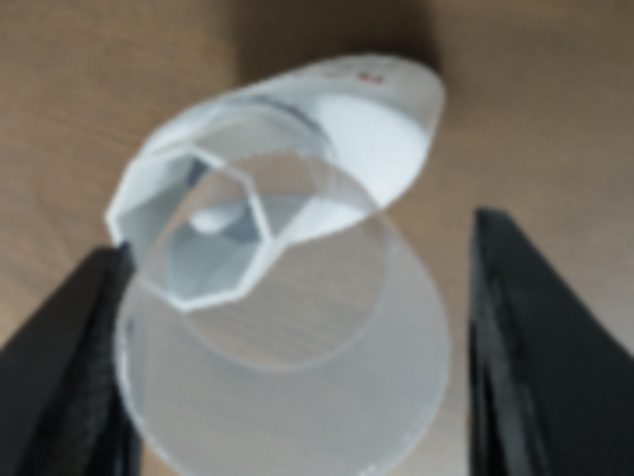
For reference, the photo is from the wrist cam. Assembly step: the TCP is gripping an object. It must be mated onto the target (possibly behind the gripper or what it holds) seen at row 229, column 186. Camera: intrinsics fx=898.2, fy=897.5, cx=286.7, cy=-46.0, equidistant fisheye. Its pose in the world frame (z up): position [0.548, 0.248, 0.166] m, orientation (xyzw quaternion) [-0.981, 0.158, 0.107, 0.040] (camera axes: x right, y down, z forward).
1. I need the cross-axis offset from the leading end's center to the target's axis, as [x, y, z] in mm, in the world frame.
[-13.9, 7.0, 0.0]
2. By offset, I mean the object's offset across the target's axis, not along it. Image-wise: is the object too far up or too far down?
Too far down
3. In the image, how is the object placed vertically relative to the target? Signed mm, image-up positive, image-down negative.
-2.3 mm
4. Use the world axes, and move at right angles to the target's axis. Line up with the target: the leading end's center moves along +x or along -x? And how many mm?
-x, 13.9 mm
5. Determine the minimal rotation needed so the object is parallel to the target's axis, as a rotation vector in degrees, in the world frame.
[2, -15, 0]
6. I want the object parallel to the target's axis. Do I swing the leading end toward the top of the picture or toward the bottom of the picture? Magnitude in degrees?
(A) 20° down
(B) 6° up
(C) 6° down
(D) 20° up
B
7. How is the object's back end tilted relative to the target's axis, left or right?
Right
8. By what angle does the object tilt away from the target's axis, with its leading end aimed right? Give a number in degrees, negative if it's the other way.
-14
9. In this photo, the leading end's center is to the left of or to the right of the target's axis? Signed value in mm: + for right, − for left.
15.4
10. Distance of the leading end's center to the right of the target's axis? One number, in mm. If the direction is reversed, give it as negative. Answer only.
15.4
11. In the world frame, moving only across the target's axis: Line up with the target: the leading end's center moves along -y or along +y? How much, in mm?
+y, 7.0 mm
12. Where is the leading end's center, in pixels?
(279, 263)
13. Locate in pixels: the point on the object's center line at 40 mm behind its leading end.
(281, 342)
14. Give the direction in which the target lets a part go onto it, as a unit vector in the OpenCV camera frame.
[0.22, 0.04, 0.97]
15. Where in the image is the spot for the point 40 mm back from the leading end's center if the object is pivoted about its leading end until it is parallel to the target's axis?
(182, 378)
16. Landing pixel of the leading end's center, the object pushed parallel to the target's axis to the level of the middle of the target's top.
(289, 251)
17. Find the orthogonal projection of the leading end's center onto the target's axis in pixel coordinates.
(172, 239)
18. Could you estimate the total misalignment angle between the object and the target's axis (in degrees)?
15°
